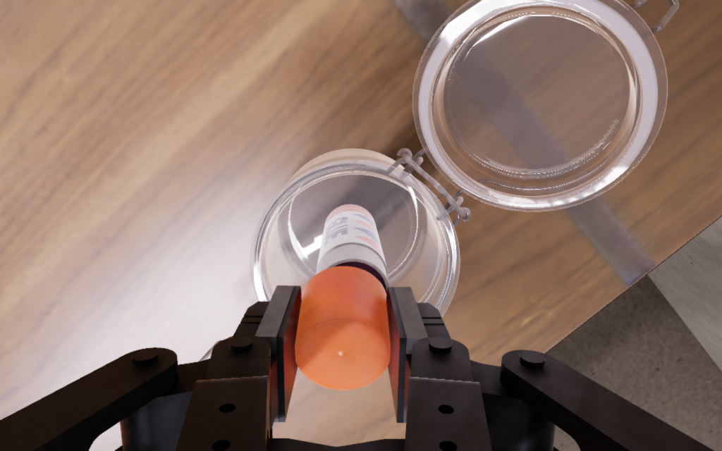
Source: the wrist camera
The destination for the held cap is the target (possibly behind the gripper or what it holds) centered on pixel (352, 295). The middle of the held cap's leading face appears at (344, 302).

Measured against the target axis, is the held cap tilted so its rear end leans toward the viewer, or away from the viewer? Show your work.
If it were straight, the held cap would be seen about 21° from end-on
It's seen about 36° from end-on
Its rear end leans 36 - 21 = 15° away from the viewer, so its leading end points toward the viewer
=> Away
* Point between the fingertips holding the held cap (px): (343, 325)
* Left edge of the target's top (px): (314, 296)
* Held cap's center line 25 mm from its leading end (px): (342, 356)
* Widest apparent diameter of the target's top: 76 px
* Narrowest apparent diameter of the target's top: 71 px
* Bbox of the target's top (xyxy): [314, 258, 390, 330]
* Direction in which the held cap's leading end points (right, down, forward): [-0.01, -0.46, 0.89]
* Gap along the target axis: 7.7 mm
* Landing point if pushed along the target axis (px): (344, 293)
